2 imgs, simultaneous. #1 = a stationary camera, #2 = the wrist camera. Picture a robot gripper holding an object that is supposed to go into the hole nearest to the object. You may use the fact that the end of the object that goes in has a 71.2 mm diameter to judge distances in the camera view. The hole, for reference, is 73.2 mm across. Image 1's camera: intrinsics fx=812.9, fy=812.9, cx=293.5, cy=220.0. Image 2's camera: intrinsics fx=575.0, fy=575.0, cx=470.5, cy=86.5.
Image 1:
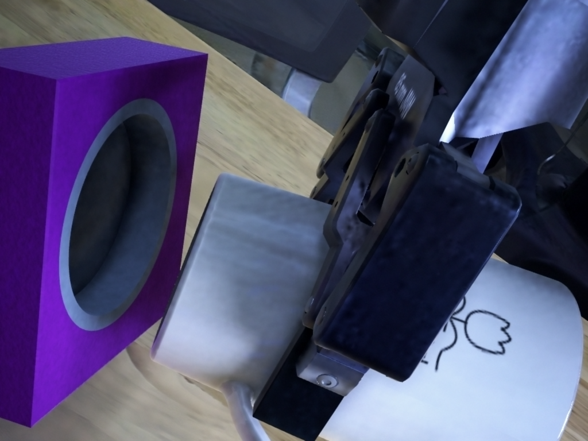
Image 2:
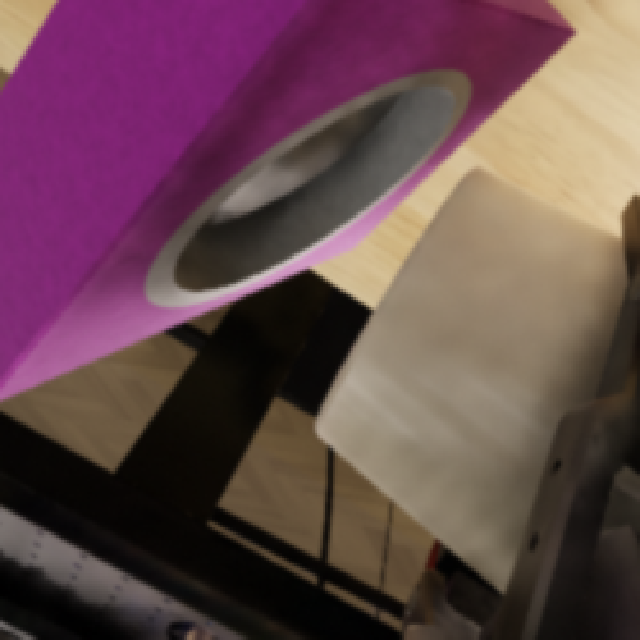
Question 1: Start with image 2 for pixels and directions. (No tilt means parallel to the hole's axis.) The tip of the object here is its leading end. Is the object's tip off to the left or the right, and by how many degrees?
The left, 21°
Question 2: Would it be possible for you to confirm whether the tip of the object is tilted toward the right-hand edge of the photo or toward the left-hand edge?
It is tilted toward the left-hand edge.
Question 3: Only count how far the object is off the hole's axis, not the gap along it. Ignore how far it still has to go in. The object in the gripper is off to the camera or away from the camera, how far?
Away from the camera, 10.8 mm.
